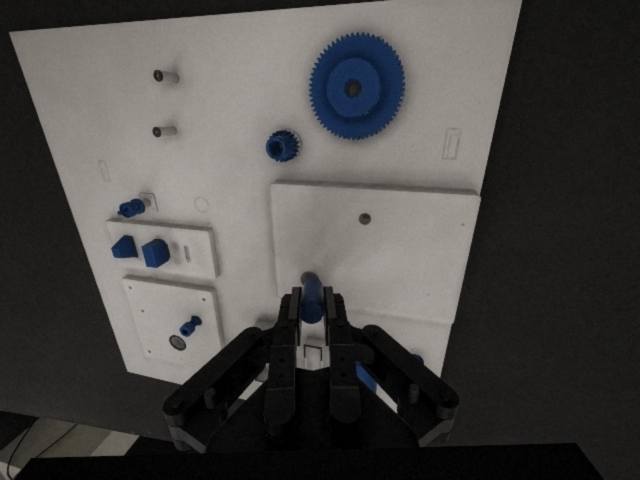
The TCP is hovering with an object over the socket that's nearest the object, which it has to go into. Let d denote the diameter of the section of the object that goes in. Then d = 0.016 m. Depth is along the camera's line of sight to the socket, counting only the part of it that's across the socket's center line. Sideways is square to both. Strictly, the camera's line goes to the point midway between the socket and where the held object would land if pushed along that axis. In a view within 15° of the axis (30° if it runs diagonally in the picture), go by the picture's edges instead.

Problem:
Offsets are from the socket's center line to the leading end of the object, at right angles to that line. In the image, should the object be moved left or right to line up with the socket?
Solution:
Left

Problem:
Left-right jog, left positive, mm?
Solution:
5 mm

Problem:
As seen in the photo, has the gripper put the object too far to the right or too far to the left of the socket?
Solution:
It has put it too far to the right.

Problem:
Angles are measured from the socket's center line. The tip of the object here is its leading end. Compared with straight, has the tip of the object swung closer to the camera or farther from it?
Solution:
farther

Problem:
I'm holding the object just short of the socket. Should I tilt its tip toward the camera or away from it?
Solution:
Toward the camera.

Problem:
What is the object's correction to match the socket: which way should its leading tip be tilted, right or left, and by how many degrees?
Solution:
Right, 7.6 degrees
